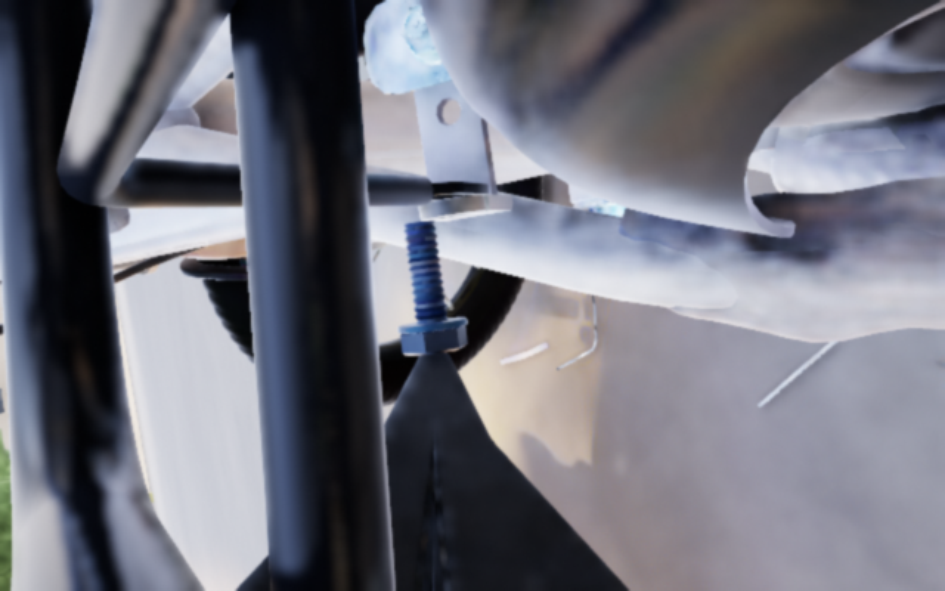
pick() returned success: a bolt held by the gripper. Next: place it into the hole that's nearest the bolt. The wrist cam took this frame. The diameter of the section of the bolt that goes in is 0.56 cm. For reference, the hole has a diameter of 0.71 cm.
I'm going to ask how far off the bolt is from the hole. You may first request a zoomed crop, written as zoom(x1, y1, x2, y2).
zoom(300, 150, 530, 380)
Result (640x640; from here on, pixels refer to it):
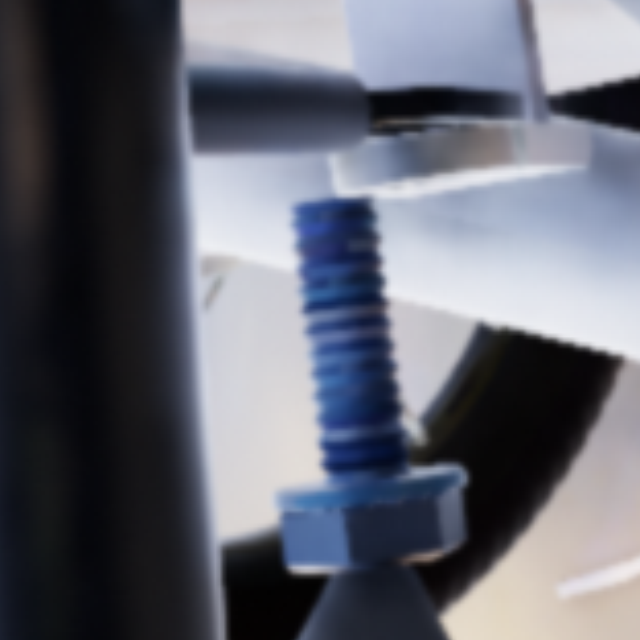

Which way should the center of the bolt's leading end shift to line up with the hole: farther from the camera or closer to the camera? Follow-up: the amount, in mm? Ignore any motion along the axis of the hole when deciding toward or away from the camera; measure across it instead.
Unclear from this view: somewhere between 3.0 mm farther and 20.0 mm farther. I'd look again from closer, or from another side.

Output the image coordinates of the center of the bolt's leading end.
(331, 201)

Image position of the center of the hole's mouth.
(427, 181)

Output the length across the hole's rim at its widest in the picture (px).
110

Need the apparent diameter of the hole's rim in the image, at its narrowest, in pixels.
7

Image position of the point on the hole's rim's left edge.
(372, 189)

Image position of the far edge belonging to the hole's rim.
(427, 185)

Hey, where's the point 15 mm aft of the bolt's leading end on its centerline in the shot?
(363, 446)

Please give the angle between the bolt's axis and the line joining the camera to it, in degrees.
86.8

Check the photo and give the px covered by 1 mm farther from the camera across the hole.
1.0

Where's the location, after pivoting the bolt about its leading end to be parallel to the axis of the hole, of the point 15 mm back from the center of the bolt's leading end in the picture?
(365, 445)

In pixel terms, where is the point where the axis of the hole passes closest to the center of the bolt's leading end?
(429, 197)

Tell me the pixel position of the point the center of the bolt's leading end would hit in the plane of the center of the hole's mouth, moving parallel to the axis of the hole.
(328, 185)
